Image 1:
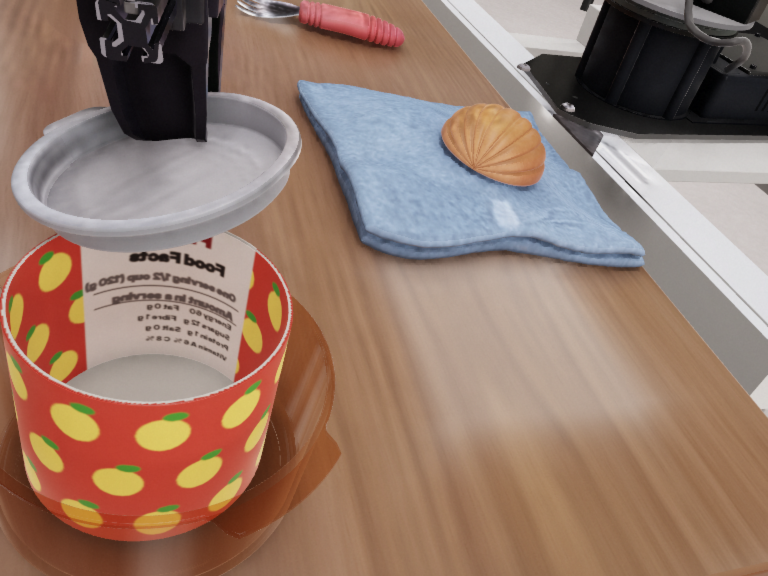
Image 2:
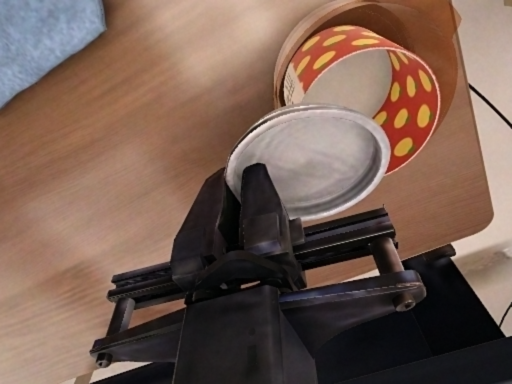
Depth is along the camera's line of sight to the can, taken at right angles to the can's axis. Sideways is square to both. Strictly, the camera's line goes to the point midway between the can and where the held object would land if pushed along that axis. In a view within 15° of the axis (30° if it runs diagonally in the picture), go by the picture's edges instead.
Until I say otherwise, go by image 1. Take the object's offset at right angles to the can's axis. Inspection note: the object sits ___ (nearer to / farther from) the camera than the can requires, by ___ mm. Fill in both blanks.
Farther from, 30.0 mm
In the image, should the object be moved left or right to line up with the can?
Left
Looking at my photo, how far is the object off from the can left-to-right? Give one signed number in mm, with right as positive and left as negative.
+1.9 mm
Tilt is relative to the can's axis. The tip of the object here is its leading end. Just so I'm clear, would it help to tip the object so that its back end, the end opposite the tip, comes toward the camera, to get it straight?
Yes
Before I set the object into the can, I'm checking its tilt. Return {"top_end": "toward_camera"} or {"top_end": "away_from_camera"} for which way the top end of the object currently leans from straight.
{"top_end": "away_from_camera"}
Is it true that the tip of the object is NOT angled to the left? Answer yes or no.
yes
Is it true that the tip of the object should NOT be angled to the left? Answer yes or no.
no
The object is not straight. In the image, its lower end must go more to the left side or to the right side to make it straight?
left
